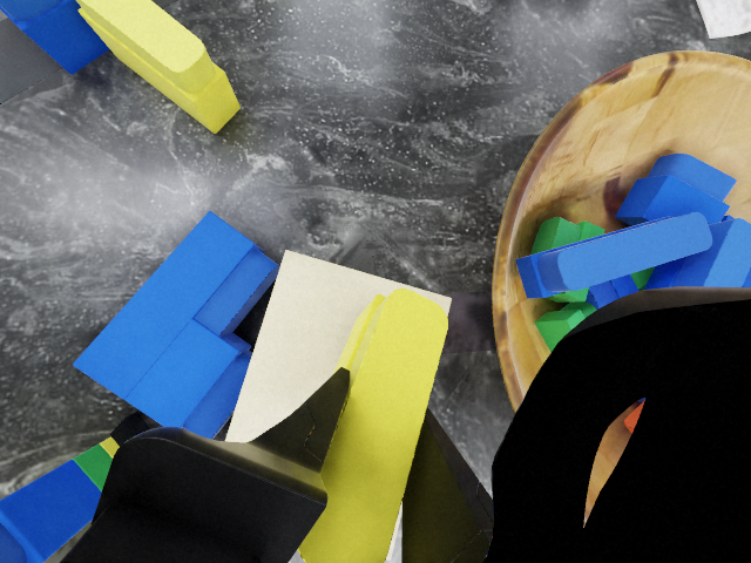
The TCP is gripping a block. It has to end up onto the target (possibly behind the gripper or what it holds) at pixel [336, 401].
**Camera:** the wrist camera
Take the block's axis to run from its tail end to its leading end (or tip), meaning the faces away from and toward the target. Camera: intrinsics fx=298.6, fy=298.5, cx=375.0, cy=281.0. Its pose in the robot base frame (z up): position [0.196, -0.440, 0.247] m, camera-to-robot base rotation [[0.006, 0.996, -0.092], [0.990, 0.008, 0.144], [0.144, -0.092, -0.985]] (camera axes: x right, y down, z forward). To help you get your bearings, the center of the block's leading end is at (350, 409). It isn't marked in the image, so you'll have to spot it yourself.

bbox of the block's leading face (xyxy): [274, 315, 406, 532]
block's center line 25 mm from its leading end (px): (363, 408)
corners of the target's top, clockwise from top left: (284, 248), (453, 297), (391, 561), (196, 527)
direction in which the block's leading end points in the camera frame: [-0.29, 0.39, 0.87]
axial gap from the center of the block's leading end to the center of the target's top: 28 mm
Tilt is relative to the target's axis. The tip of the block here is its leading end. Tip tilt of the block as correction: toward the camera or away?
As correction, the tip should be tilted 16.9° toward the camera.
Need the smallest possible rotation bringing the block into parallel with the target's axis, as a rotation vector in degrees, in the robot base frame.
[9, 18, 0]
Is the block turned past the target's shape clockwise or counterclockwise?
clockwise
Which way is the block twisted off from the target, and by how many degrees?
Clockwise, 10.4°
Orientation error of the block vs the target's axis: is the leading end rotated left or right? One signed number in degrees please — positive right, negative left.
-11.3
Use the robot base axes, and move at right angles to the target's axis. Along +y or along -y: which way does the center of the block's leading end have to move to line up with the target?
-y
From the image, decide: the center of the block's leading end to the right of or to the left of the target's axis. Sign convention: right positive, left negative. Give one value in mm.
7
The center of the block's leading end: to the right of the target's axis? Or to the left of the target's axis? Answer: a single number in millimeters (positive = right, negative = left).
7
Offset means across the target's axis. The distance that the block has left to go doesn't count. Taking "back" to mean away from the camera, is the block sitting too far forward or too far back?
too far forward
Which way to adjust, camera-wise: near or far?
Far.
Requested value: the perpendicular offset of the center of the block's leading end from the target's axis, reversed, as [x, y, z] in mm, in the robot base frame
[4.2, -6.6, 0.0]
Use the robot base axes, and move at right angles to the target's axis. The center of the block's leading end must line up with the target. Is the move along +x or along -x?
+x
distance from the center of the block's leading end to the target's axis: 8 mm
